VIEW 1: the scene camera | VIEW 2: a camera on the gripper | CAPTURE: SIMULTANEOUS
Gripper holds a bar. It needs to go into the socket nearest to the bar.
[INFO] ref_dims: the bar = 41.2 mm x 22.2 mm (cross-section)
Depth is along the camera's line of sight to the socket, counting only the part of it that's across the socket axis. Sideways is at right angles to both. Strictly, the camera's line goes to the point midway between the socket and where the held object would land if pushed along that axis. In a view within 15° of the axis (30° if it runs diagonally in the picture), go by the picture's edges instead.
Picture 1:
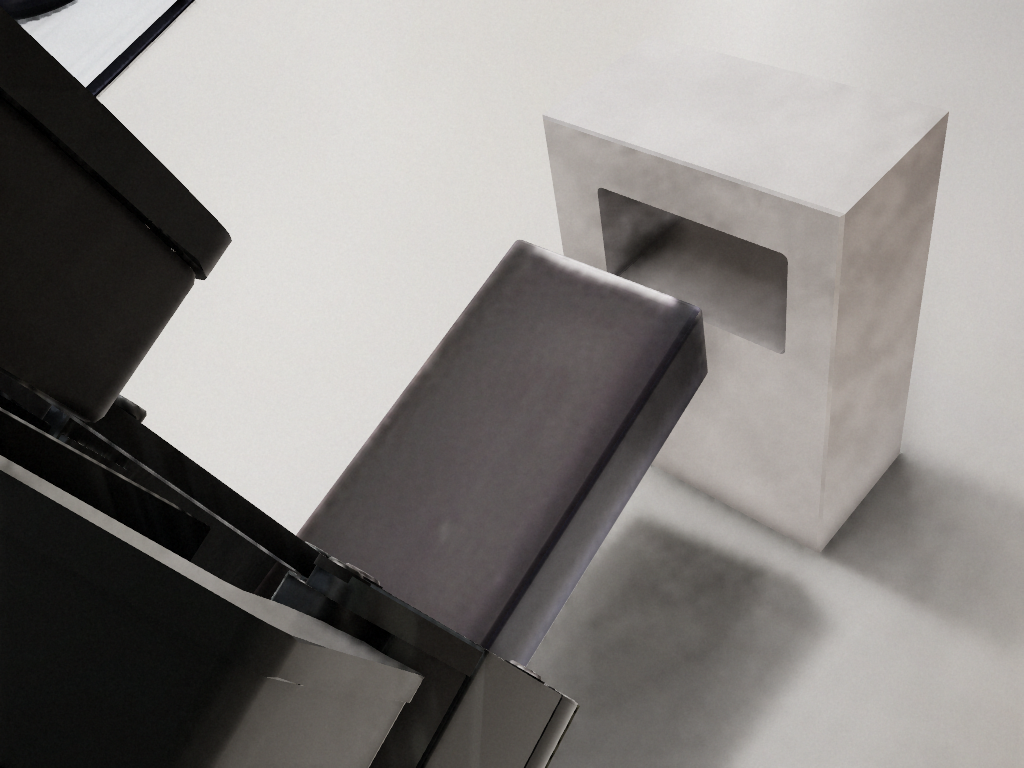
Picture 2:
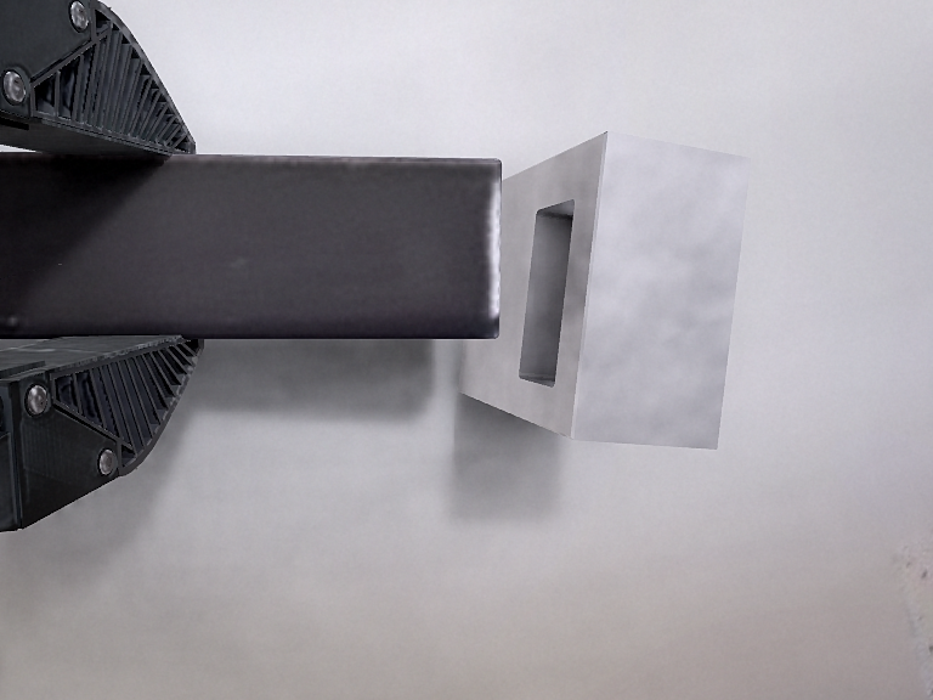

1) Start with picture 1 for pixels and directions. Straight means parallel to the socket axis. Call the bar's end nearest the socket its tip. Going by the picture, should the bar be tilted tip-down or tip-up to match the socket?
tip-down
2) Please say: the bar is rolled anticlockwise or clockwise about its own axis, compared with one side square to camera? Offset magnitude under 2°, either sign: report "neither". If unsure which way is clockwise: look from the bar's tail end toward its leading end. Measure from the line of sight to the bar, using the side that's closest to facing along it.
anticlockwise
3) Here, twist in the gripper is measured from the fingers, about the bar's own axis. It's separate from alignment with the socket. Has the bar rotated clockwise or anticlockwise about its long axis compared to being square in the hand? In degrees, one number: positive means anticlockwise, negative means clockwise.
-1.1
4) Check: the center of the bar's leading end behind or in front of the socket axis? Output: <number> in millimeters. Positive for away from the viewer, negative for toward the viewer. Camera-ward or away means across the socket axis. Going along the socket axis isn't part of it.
+9.2
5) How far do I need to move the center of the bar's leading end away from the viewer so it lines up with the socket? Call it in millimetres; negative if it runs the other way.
-9.2
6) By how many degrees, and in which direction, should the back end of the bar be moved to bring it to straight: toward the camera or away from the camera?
6.1°, toward the camera
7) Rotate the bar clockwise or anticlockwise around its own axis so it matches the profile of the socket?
anticlockwise
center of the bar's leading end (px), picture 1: x=613, y=303
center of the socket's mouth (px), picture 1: x=689, y=269
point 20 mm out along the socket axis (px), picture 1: x=625, y=327
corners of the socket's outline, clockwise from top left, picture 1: x=596, y=185, x=788, y=255, x=785, y=356, x=608, y=280
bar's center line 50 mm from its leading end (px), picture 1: x=474, y=508
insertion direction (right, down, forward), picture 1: [0.67, -0.59, 0.46]
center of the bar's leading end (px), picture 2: x=496, y=249
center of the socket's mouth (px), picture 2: x=544, y=294
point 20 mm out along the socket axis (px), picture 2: x=465, y=284
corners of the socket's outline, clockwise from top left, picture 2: x=536, y=210, x=575, y=198, x=554, y=388, x=518, y=378
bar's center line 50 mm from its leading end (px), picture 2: x=287, y=247
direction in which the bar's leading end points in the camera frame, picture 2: [1.00, 0.00, 0.06]
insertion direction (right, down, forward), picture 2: [0.96, 0.09, 0.28]
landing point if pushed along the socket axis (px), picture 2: x=542, y=255
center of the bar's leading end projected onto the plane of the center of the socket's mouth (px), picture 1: x=650, y=270
